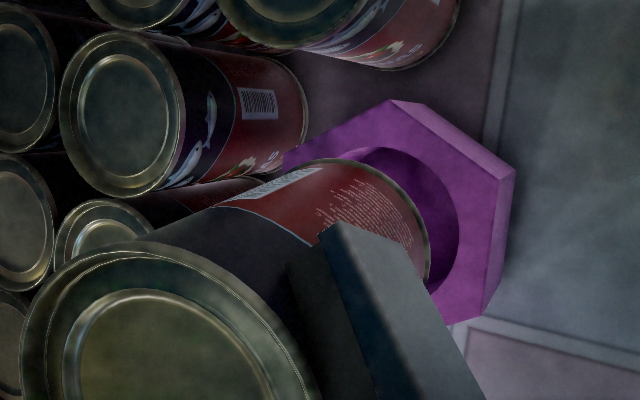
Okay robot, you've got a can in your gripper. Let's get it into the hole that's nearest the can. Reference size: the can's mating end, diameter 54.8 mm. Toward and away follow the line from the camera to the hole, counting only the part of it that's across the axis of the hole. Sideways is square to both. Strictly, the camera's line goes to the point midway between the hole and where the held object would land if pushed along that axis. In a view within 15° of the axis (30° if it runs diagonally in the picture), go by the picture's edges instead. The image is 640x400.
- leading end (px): [337, 249]
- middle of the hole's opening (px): [375, 229]
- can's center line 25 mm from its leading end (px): [306, 278]
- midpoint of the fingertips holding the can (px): [209, 317]
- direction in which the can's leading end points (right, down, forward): [0.35, -0.21, 0.91]
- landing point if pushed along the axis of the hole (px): [375, 231]

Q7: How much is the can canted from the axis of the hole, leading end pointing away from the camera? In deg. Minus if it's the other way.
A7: 1.9
